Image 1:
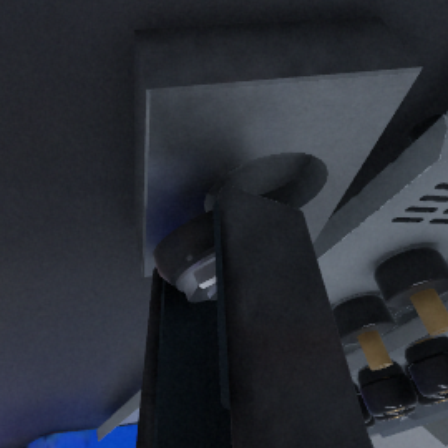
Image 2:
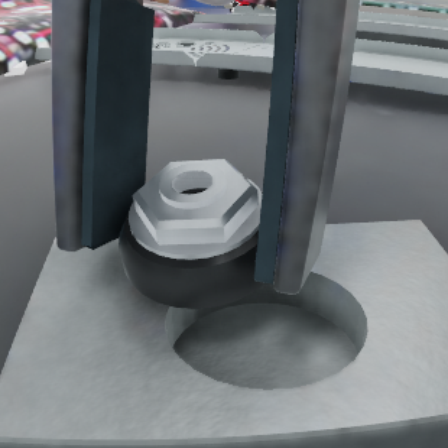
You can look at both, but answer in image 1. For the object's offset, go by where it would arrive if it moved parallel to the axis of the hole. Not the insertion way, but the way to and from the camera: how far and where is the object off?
4.4 mm too far from the camera
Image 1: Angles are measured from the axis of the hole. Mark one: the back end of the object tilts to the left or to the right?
right
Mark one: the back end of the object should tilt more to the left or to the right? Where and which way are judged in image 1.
left
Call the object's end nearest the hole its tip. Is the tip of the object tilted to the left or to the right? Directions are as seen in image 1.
The tip is tilted to the left.
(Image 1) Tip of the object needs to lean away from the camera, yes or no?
Yes
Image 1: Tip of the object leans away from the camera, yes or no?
No
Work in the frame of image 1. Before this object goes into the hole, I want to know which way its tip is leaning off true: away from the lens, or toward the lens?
Toward the lens
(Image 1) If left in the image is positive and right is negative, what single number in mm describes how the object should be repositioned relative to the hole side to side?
-18.7 mm
